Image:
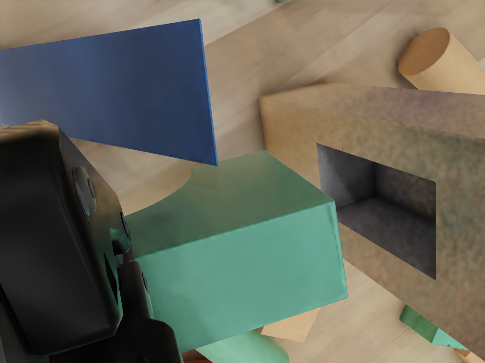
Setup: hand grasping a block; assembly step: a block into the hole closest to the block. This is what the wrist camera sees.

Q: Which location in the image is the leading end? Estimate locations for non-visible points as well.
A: (300, 210)
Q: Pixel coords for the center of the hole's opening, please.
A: (366, 200)
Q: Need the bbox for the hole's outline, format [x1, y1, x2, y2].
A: [316, 142, 435, 280]
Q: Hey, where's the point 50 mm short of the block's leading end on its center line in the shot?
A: (180, 245)
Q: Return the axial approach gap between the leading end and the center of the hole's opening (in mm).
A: 33.7 mm
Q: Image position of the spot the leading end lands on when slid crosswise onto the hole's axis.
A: (299, 222)
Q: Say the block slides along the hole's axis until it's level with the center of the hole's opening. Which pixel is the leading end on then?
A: (368, 189)
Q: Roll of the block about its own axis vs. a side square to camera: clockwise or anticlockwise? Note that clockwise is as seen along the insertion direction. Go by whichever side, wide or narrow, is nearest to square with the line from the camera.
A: clockwise
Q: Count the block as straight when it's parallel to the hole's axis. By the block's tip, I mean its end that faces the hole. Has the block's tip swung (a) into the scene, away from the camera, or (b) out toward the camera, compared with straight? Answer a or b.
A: b
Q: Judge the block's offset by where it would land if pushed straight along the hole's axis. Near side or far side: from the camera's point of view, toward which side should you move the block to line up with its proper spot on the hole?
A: Far side
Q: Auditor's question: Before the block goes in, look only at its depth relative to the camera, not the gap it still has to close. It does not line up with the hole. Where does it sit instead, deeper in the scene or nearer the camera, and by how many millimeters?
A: Nearer the camera, 4.5 mm
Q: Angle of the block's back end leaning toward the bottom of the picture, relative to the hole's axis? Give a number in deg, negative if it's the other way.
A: -1
